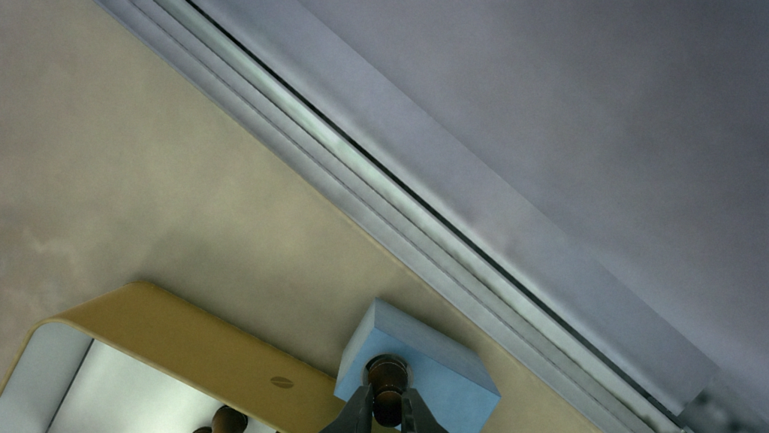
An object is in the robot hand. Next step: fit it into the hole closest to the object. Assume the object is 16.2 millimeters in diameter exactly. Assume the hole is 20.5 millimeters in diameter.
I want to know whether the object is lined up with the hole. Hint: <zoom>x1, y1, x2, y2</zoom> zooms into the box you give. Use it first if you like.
<zoom>330, 313, 450, 433</zoom>
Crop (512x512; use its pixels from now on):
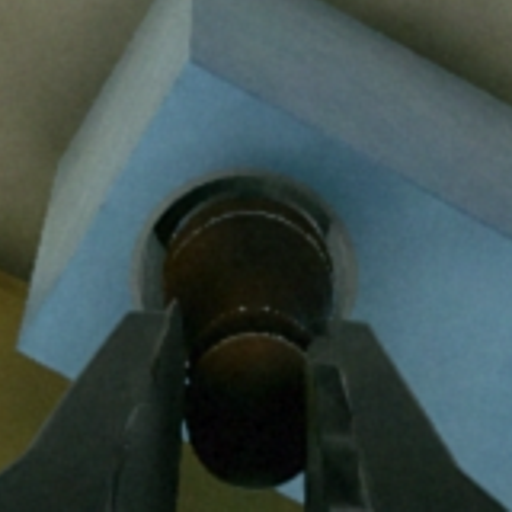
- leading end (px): [246, 262]
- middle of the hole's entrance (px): [243, 277]
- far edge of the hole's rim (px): [247, 378]
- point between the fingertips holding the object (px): [257, 285]
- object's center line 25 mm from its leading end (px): [256, 420]
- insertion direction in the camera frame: [-0.01, -0.09, 1.00]
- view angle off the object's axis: 28.0 degrees
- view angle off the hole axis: 28.4 degrees
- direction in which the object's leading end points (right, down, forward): [-0.02, -0.09, 1.00]
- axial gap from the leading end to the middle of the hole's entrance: 1.7 mm
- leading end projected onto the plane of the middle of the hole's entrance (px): [246, 253]
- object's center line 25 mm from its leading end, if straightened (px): [252, 420]
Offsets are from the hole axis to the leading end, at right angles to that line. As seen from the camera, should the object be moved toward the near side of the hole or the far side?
far
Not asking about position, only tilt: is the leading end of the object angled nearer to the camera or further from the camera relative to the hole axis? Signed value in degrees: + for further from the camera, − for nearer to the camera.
0.0
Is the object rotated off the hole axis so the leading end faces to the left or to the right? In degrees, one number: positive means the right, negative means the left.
-0.7
